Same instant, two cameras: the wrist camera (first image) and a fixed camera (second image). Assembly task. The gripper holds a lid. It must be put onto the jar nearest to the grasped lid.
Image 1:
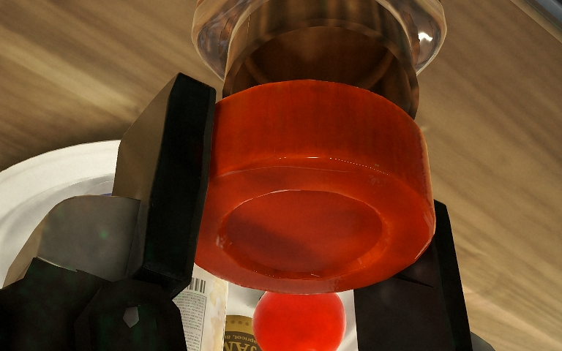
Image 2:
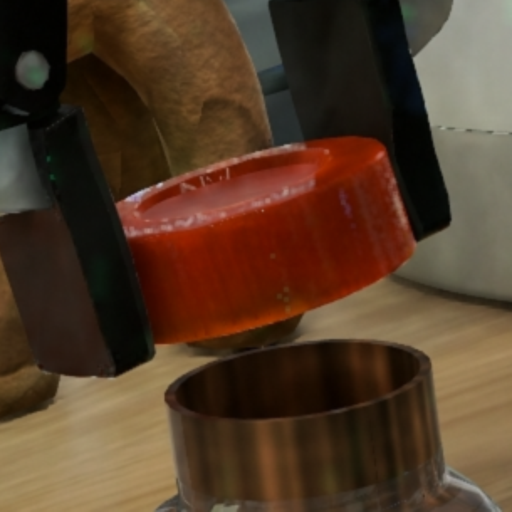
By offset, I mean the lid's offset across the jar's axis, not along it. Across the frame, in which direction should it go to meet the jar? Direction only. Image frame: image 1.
right
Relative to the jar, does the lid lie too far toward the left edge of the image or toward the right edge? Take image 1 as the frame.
It lies too far toward the left edge.
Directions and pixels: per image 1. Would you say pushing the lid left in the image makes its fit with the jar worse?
Yes
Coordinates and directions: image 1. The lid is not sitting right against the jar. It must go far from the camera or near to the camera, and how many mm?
Near to the camera, by 4.1 mm.
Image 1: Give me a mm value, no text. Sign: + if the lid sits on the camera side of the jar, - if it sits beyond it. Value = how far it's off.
-4.1
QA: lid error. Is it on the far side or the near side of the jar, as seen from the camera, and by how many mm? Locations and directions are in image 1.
Far side, 4.1 mm
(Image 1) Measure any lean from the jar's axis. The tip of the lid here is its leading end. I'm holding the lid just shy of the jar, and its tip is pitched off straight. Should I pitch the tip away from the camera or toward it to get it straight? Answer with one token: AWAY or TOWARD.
AWAY
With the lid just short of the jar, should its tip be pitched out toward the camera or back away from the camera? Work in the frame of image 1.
Back away from the camera
